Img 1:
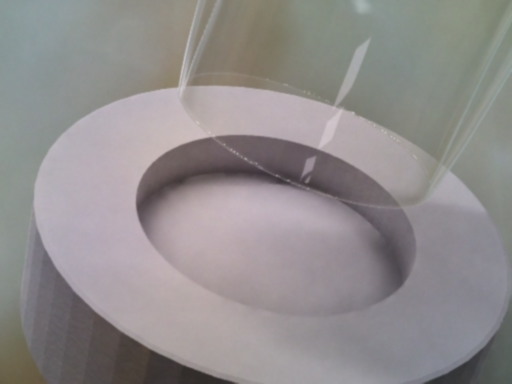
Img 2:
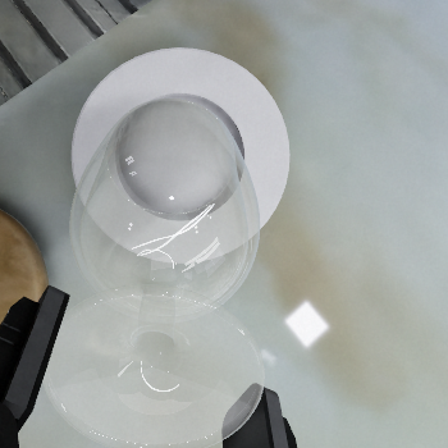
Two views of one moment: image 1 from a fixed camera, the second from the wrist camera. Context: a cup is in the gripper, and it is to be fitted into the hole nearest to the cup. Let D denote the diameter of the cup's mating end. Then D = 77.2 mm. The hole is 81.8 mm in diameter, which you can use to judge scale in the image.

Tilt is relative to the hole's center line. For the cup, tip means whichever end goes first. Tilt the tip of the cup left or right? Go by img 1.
Right
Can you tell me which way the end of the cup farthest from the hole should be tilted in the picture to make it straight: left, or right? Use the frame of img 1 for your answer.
Left
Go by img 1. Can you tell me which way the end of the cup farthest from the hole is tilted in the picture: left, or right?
Right
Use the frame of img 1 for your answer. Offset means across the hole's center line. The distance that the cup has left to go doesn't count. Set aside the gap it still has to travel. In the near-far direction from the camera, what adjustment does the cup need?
Move it farther from the camera.
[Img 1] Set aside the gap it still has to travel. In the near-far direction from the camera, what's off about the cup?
It's too near the camera.
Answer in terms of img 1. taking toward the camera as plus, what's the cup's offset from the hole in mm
+8.0 mm
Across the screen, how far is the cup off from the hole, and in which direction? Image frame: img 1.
1.7 mm to the right
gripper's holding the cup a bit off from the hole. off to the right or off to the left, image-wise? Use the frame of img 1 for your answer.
to the right
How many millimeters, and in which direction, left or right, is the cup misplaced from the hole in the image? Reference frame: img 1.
1.7 mm, right
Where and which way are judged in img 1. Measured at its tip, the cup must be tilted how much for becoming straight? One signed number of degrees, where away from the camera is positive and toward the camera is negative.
+13.4°
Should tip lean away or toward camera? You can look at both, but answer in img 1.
away
